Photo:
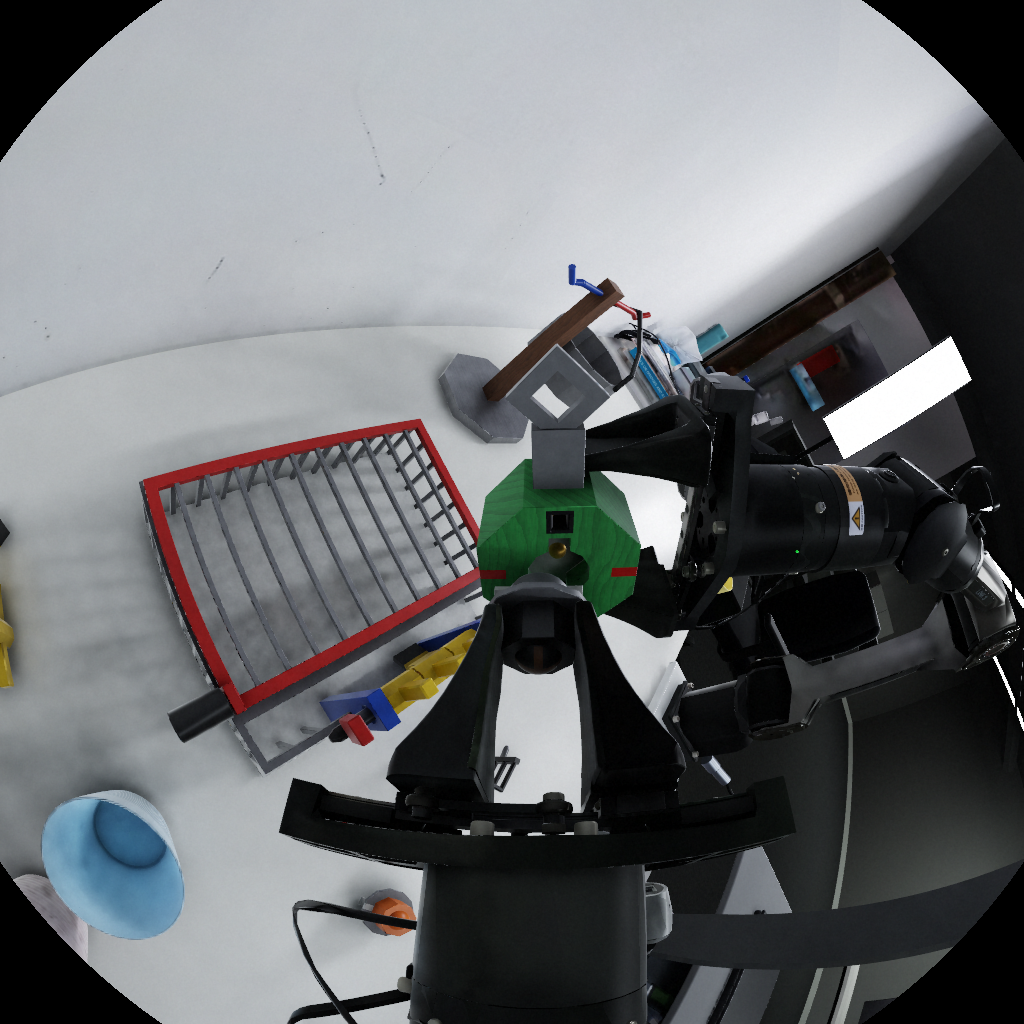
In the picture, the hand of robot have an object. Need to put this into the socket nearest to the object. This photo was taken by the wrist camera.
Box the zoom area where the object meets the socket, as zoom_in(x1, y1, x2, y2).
zoom_in(450, 500, 670, 720)
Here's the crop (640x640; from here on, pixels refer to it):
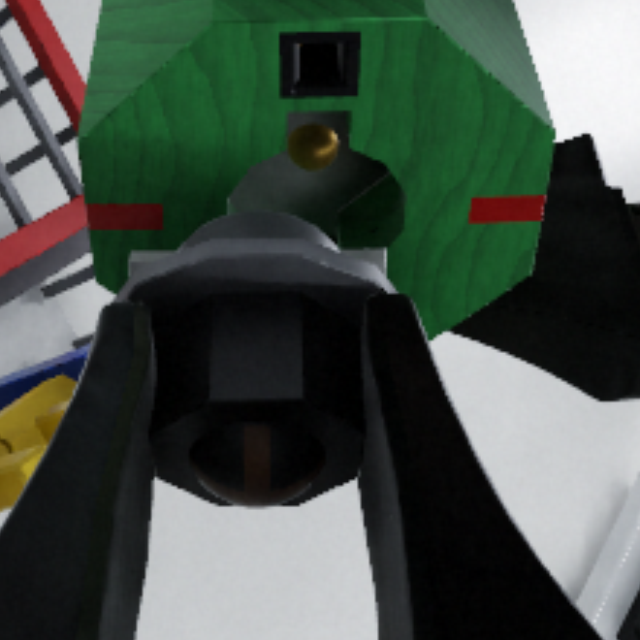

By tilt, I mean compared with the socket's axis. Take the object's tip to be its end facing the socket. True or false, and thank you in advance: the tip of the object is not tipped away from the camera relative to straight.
True

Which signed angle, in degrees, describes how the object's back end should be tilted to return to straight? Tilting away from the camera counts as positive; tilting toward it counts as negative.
-5.6°

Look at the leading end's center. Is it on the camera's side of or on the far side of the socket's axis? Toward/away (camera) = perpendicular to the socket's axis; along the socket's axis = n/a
far side

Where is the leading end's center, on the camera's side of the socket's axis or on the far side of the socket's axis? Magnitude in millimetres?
far side, 2 mm

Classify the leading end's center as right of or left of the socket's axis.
left

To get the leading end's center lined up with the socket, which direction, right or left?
right
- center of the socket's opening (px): (317, 213)
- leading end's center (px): (258, 260)
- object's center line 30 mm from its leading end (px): (257, 444)
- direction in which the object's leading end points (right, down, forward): [0.04, -0.64, 0.77]
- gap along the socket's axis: 7 mm
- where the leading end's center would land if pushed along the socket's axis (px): (257, 226)
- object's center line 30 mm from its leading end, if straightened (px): (258, 430)
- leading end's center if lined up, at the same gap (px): (319, 247)
